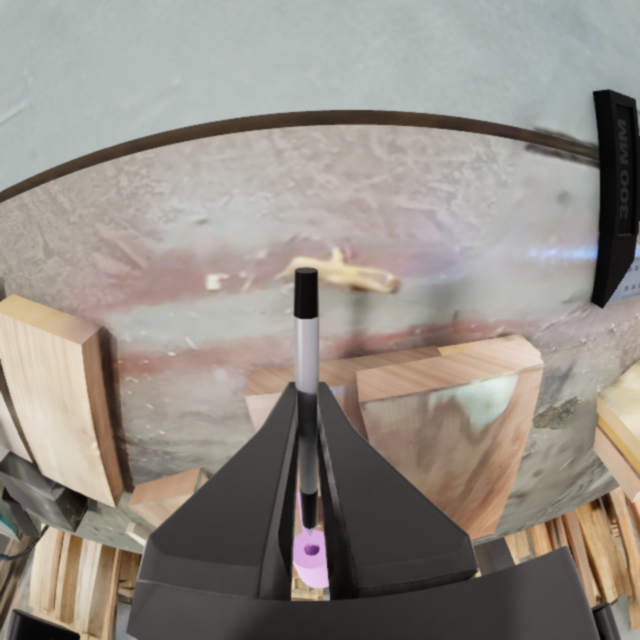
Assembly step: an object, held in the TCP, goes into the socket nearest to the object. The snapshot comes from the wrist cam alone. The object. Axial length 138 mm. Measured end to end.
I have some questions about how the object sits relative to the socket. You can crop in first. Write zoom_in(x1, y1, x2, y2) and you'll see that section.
zoom_in(270, 470, 370, 570)
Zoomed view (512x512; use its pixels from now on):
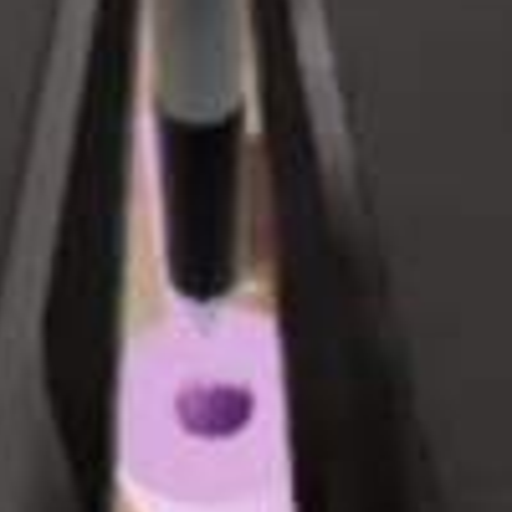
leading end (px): (205, 332)
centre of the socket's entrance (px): (214, 404)
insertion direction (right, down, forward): [0.11, 0.90, 0.43]
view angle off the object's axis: 28 degrees
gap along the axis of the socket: 1.9 cm
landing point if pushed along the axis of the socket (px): (228, 403)
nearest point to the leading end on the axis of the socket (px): (189, 333)
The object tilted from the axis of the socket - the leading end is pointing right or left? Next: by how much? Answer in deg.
left, 7 degrees
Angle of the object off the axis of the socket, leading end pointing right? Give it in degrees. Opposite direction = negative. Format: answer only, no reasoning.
-7
